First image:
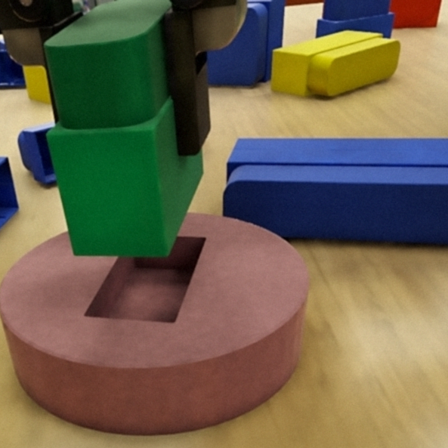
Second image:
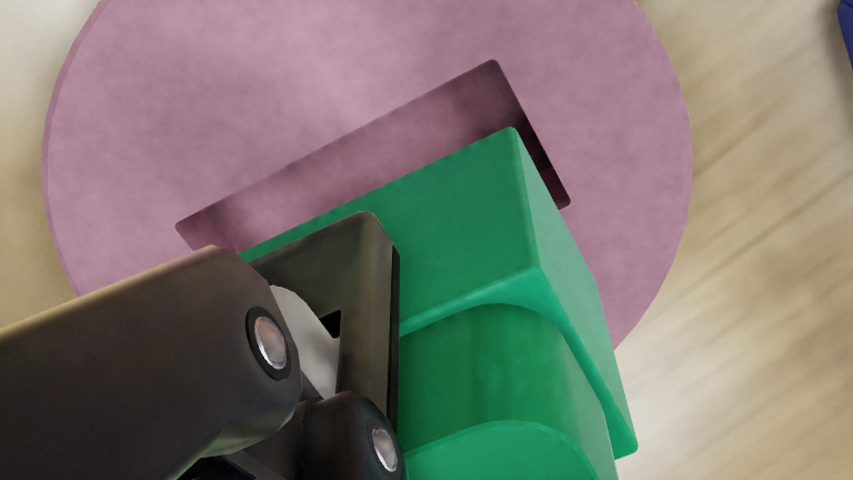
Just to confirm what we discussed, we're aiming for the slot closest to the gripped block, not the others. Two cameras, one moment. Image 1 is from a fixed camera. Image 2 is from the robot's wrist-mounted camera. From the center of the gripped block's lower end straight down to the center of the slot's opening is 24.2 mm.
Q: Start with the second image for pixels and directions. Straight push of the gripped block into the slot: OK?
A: No. Swing the gripped block's tail end 3° to the right, pivoting on its leading end. Then push it straight in.
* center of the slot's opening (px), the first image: (150, 273)
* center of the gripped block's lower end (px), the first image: (144, 210)
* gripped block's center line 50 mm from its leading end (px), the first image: (122, 49)
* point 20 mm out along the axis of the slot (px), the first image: (146, 222)
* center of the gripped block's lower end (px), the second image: (373, 289)
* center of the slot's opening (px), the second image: (373, 214)
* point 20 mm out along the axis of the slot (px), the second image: (375, 276)
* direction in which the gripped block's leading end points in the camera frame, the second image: [0.00, -0.51, 0.86]
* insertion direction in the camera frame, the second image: [-0.06, -0.52, 0.85]
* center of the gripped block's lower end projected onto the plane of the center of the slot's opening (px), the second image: (371, 212)
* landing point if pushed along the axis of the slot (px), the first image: (148, 273)
